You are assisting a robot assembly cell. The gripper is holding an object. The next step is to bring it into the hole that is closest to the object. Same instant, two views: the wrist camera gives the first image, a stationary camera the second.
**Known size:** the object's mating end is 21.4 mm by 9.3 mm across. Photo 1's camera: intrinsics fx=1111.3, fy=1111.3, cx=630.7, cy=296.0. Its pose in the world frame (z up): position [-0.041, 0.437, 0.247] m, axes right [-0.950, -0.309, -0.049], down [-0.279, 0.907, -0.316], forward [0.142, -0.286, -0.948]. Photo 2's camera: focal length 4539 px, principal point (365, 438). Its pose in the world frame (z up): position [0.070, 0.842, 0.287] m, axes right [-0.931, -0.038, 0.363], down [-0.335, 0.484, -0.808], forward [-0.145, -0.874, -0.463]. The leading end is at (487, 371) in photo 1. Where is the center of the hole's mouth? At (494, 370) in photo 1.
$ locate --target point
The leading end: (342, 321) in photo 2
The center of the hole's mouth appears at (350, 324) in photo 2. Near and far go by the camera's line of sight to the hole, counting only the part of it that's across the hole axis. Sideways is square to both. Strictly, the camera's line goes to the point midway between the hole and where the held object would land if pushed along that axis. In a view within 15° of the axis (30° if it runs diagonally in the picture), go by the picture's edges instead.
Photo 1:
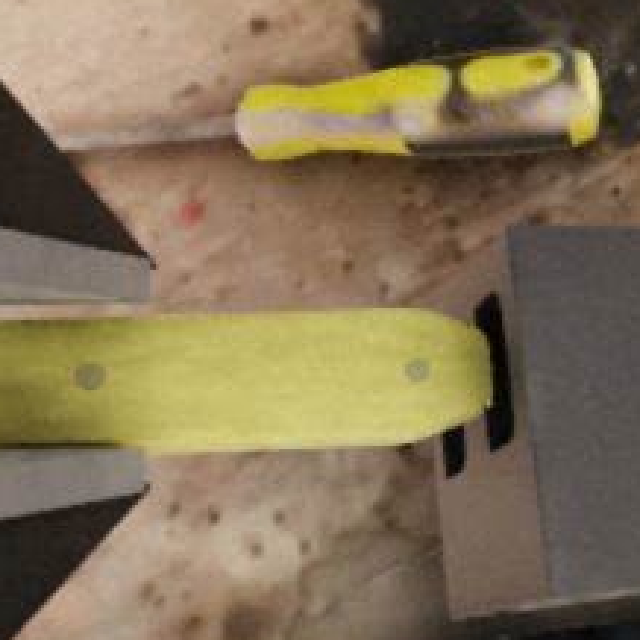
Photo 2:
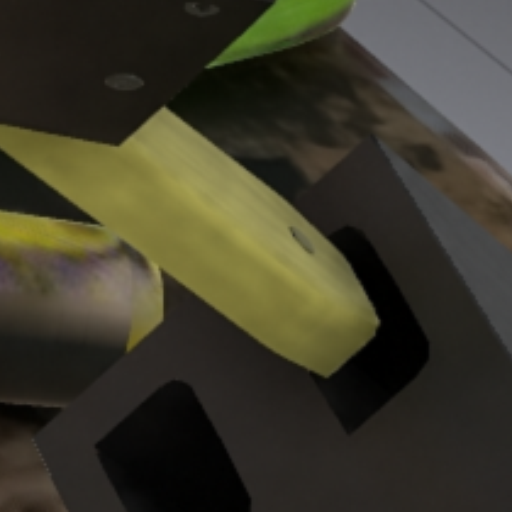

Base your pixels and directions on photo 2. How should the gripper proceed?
It's lined up and straight, so guide it straight in.
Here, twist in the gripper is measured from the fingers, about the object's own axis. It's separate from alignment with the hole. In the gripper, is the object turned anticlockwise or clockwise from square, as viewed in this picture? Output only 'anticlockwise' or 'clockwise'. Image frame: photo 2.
anticlockwise
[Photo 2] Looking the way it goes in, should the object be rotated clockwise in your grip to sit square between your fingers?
Yes
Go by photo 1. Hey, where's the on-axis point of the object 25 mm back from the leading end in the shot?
(336, 376)
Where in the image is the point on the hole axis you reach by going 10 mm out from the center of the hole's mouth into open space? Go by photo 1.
(436, 372)
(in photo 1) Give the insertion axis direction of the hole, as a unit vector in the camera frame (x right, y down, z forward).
[0.89, -0.01, 0.45]
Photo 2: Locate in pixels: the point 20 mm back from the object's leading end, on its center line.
(228, 236)
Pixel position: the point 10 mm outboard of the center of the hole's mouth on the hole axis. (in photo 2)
(296, 281)
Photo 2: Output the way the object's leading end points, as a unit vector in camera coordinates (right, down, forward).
[0.60, 0.43, 0.67]
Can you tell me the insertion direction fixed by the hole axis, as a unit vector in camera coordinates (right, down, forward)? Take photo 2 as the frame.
[0.58, 0.44, 0.69]
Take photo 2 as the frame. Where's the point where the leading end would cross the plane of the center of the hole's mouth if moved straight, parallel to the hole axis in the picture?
(348, 325)
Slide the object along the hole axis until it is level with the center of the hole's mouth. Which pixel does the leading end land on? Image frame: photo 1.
(493, 371)
